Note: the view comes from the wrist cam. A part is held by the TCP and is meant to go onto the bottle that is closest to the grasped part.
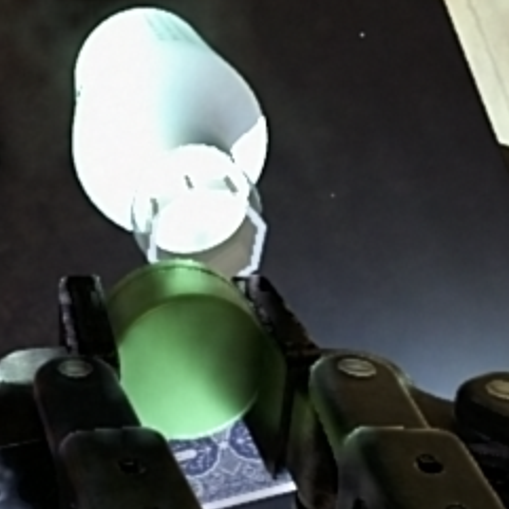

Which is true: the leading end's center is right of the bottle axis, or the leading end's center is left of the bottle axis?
left
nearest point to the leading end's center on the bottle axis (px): [215, 267]
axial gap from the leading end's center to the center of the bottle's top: 1.2 cm
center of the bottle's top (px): [205, 242]

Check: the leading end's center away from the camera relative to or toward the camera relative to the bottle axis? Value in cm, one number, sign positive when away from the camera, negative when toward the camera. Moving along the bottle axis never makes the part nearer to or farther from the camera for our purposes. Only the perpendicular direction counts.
1.0

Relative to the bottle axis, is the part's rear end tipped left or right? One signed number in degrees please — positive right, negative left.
4
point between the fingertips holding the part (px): [161, 321]
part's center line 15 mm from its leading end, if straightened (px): [180, 371]
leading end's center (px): [170, 329]
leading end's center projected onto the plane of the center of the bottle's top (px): [164, 301]
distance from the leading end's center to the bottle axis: 1.4 cm
